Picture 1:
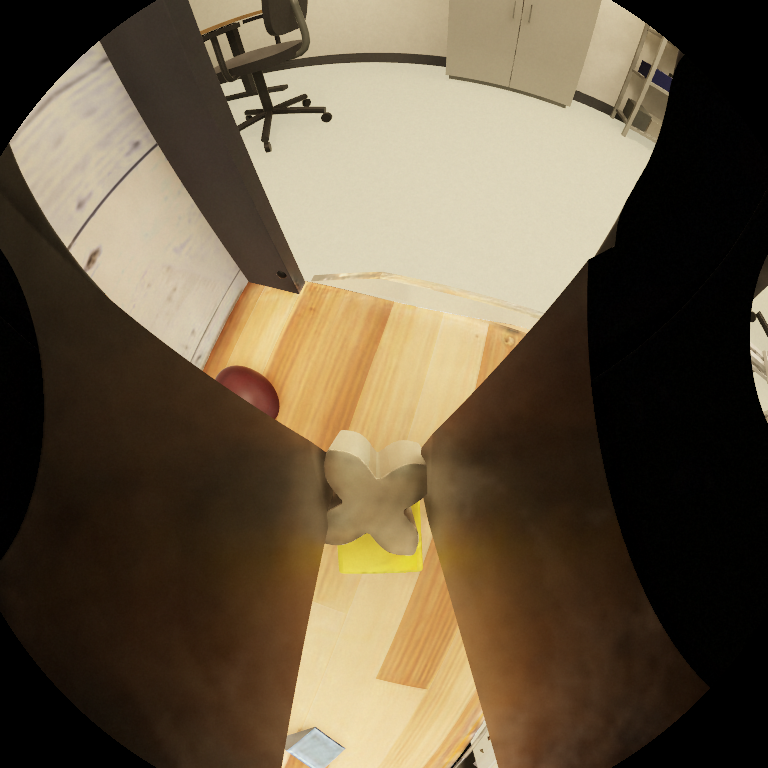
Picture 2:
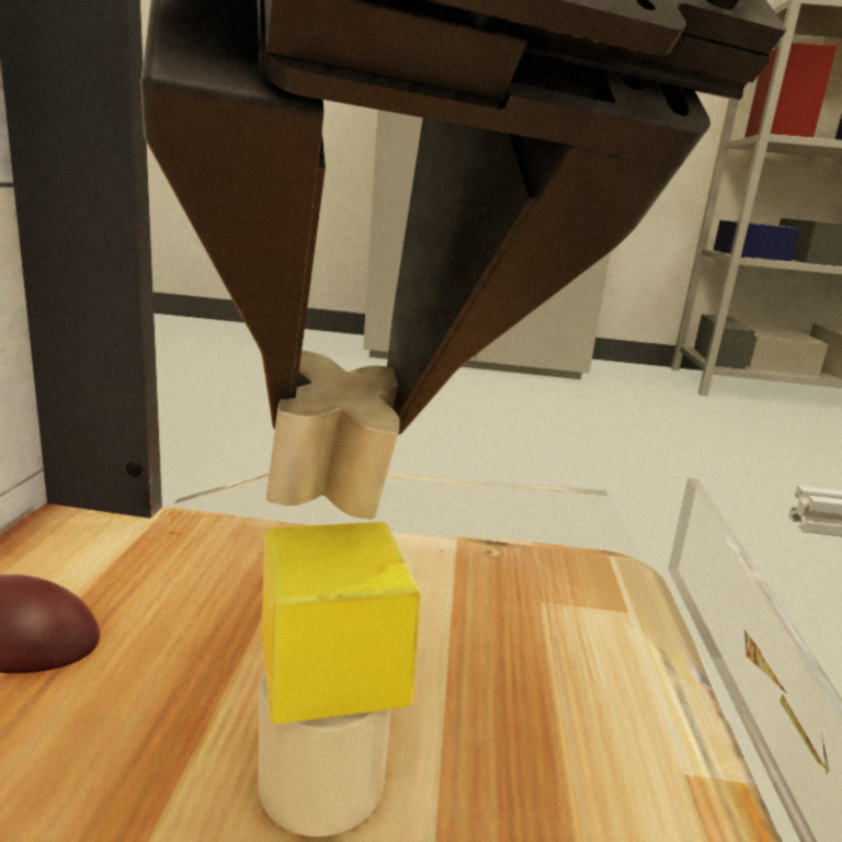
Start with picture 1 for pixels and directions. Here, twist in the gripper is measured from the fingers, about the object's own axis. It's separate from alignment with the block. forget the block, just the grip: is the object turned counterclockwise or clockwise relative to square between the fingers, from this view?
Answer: clockwise
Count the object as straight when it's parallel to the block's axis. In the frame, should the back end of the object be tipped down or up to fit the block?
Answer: up
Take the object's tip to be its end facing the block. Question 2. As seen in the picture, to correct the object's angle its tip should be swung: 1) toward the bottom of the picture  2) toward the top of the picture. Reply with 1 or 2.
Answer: 1
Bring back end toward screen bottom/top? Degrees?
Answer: Toward screen top, 19°
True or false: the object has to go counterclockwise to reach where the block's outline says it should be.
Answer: True.
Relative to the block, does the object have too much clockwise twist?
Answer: Yes.
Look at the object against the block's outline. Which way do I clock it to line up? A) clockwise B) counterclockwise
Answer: B
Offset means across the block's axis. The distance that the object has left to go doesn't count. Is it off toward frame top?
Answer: Yes
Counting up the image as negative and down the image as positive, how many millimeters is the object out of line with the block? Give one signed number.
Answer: -20.1 mm
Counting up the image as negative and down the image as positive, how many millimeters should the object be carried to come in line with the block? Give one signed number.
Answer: +20.1 mm
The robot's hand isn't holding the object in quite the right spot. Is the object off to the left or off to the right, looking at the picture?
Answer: It's off to the left.
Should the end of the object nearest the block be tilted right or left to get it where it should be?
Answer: right
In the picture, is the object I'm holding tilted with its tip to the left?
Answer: Yes
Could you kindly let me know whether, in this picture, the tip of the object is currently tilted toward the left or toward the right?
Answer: The tip is tilted toward the left.
